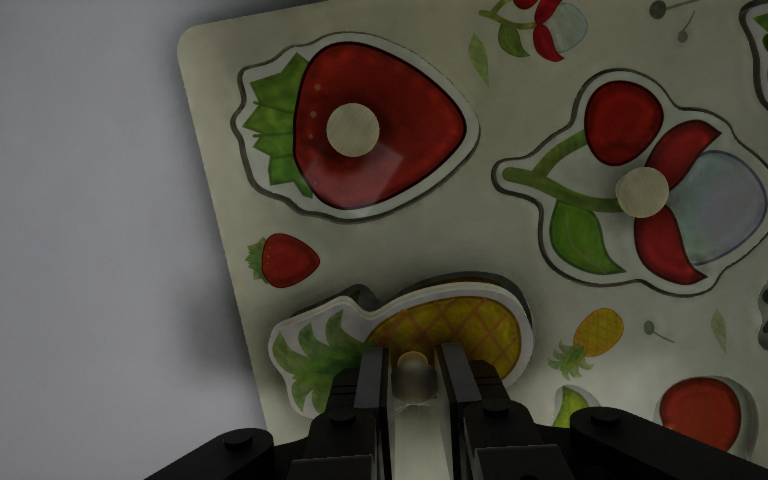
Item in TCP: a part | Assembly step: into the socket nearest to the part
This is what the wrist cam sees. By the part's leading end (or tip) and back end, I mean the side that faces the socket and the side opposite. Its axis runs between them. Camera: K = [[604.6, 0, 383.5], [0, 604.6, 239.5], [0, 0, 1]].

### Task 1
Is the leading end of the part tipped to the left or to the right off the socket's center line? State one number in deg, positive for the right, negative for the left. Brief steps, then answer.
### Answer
Leading end at [402, 347]
10 mm back along its center line: [404, 371]
If it were straight, that would be at [404, 362]
The difference has a component of 1.9 px to the left
At about 4.0 px/mm, that's 1.9 / 4.0 = 0.5 mm
Its back end leans asin(0.5 / 10) = 3° that way, so its leading end points to the right
Answer: 3

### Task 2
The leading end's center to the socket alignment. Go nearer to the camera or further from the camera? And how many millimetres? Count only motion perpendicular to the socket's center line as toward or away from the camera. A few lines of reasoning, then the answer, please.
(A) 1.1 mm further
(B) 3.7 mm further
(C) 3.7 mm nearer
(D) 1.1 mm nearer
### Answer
Leading end at [402, 347], socket at [412, 347]
Gap along the axis ≈ 8.7 mm
Pushed straight in, it lands at [400, 336]
Its miss has a component of 12.7 px nearer to the camera
Scale that way ≈ 3.39 px/mm
Offset = 12.7 / 3.39 = 3.7 mm
Answer: B

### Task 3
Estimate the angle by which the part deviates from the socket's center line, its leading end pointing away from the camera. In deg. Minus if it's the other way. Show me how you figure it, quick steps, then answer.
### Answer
If it were straight, the part would be seen about 21° from end-on
It's seen about 37° from end-on
Its back end leans 37 - 21 = 16° further from the camera, so its leading end points nearer to the camera
Answer: -16
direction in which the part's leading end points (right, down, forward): [-0.01, -0.45, 0.89]
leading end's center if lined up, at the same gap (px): [414, 359]
